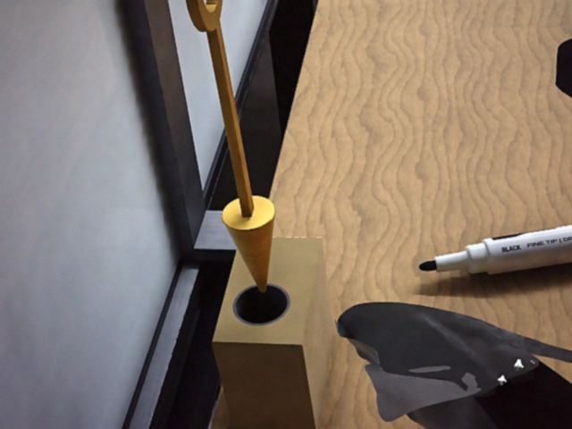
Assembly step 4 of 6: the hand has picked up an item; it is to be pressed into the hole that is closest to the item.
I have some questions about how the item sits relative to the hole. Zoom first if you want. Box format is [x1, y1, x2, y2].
[170, 150, 420, 400]
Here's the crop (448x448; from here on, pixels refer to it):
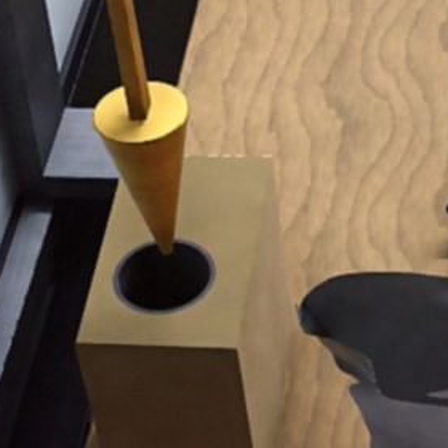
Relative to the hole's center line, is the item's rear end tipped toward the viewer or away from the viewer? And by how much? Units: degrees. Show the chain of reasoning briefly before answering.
If it were straight, the item would be seen about 45° from end-on
It's seen about 47° from end-on
Its rear end leans 47 - 45 = 2° away from the viewer, so its leading end points toward the viewer
Answer: Away, 2°
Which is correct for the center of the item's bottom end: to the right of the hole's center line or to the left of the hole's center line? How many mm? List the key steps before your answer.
Leading end at (167,252), hole at (164,275)
Gap along the axis ≈ 7.7 mm
Pushed straight in, it lands at (172,280)
Its miss has a component of 7.4 px to the right
Scale that way ≈ 5.31 px/mm
Offset = 7.4 / 5.31 = 1.4 mm
Answer: Right, 1.4 mm
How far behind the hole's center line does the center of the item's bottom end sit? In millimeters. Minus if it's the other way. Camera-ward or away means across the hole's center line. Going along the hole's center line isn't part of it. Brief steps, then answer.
Leading end at (167,252), hole at (164,275)
Gap along the axis ≈ 7.7 mm
Pushed straight in, it lands at (172,280)
Its miss has a component of 6.8 px toward the viewer
Scale that way ≈ 3.82 px/mm
Offset = 6.8 / 3.82 = 1.8 mm
Answer: -1.8
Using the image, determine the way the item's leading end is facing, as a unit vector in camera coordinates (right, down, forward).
[0.12, 0.77, 0.63]
